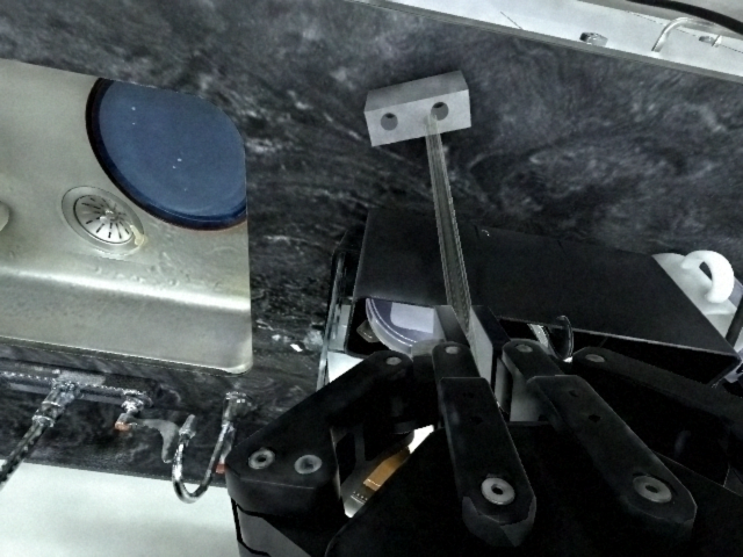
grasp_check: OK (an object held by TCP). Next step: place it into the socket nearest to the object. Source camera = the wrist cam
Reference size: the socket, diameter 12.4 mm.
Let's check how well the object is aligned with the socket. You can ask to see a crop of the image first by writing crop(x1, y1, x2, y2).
crop(370, 40, 490, 160)
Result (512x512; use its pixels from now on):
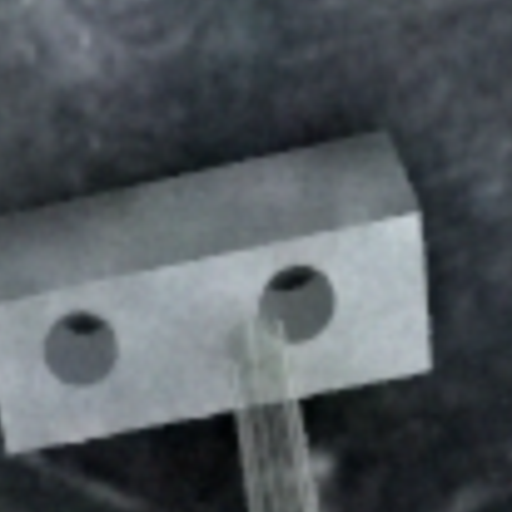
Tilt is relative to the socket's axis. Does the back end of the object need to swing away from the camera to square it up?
No
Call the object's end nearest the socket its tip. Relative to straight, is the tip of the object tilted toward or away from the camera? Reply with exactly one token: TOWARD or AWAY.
TOWARD
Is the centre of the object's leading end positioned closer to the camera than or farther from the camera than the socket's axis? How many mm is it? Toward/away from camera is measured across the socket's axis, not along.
farther, 2.6 mm
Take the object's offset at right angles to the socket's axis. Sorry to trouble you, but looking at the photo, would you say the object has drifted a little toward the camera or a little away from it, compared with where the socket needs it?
away
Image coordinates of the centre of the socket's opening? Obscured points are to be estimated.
(297, 304)
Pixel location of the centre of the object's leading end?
(255, 340)
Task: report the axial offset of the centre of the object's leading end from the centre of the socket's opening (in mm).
3.5 mm
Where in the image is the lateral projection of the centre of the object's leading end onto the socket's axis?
(298, 312)
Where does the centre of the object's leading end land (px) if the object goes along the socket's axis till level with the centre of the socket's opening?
(254, 332)
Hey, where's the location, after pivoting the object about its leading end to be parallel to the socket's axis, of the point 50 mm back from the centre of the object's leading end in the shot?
(274, 464)
